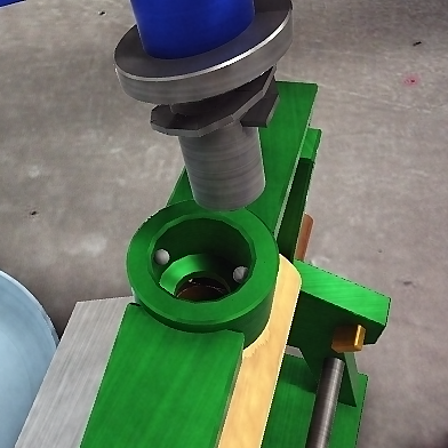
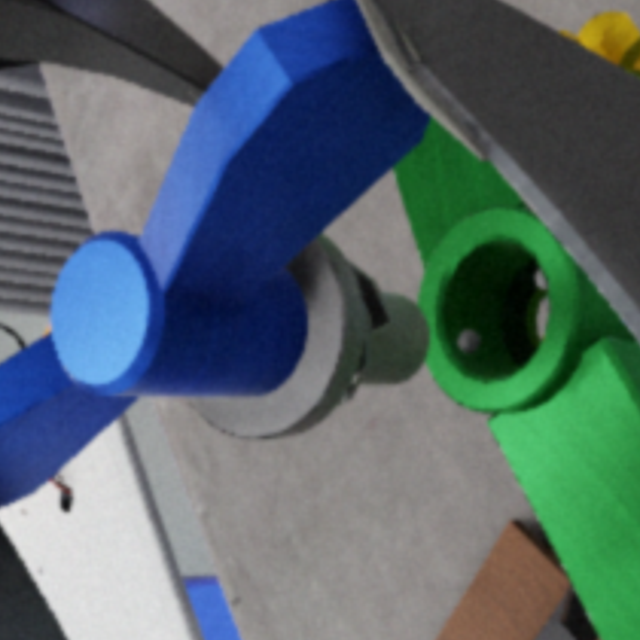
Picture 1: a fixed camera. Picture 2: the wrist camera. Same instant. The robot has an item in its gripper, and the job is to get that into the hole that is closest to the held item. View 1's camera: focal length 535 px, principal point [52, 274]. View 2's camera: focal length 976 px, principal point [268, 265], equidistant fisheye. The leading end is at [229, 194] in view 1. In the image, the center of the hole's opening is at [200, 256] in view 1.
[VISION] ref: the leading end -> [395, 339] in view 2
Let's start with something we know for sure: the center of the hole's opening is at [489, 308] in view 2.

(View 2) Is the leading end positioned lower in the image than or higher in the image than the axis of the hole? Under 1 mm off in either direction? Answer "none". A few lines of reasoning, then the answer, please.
Leading end at [395, 339], hole at [489, 308]
Gap along the axis ≈ 17.0 mm
Pushed straight in, it lands at [477, 347]
Its miss has a component of 40.1 px toward the bottom of the picture
Scale that way ≈ 6.99 px/mm
Offset = 40.1 / 6.99 = 5.7 mm
Answer: lower

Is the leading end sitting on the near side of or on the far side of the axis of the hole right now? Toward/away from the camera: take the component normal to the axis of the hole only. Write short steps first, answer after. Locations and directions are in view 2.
View 2: leading end at [395, 339], hole at [489, 308]
View 1: leading end at [229, 194], hole at [200, 256]
Let g be the gap along the axis, d the offset away from view 2's camera, and s the offset downward in view 2
s ≈ 5.7 mm
In view 2 it looks 11.8 mm out along the axis: 0.63 g + 0.77 d - 0.03 s = 11.8
In view 1 it looks 10.5 mm out along the axis: 0.52 g - 0.71 d + 0.47 s = 10.5
Solving: g = 17.1 mm, d = 1.5 mm
Answer: far side

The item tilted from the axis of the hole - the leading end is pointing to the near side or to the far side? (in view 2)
far side
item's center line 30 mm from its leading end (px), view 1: [197, 31]
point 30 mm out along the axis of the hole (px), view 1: [193, 155]
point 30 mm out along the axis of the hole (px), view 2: [334, 286]
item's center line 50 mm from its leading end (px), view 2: [116, 313]
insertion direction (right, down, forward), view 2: [0.78, 0.12, 0.61]
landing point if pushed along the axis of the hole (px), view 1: [228, 246]

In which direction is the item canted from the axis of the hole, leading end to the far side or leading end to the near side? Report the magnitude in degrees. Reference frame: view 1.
near side, 11°

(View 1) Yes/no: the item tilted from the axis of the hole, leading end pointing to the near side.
yes
